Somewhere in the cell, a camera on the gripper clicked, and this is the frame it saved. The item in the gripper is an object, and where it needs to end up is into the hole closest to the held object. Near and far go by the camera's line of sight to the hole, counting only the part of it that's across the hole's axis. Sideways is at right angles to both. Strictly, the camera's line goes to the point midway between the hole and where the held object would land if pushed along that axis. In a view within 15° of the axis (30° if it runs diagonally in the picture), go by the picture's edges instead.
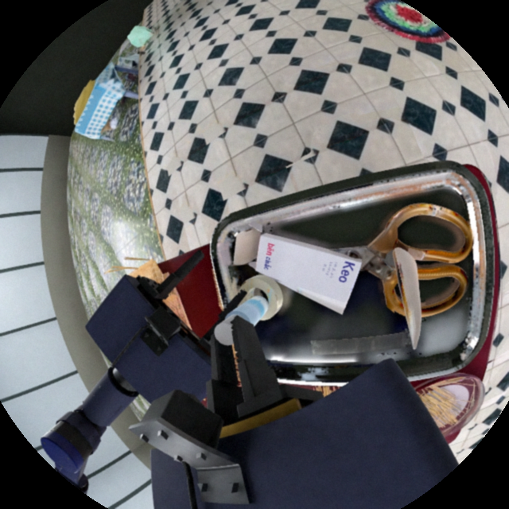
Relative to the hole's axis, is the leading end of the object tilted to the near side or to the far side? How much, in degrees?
Far side, 15°

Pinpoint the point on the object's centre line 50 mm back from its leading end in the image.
[242, 319]

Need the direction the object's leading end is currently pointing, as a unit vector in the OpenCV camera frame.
[0.27, 0.00, 0.96]

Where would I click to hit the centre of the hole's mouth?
[257, 299]

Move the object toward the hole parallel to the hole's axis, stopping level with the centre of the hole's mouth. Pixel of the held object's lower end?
[260, 303]

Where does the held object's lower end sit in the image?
[258, 305]

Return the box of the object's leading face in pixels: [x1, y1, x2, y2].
[248, 295, 268, 314]
